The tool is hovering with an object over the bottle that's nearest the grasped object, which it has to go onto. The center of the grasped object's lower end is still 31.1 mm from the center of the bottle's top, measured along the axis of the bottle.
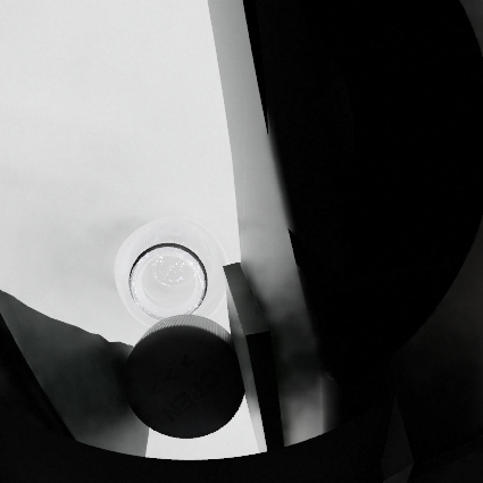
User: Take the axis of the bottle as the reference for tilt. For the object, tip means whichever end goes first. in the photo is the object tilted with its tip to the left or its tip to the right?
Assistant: right
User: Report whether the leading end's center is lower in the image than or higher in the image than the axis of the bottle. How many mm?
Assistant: Lower, 18.4 mm
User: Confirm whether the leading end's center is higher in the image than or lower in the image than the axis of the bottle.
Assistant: Lower
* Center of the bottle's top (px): (167, 287)
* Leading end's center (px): (187, 368)
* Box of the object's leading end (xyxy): [133, 314, 242, 417]
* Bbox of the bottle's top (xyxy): [131, 251, 202, 321]
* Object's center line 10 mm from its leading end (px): (184, 381)
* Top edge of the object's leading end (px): (187, 314)
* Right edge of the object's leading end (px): (242, 368)
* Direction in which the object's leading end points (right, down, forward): [0.04, -0.07, 1.00]
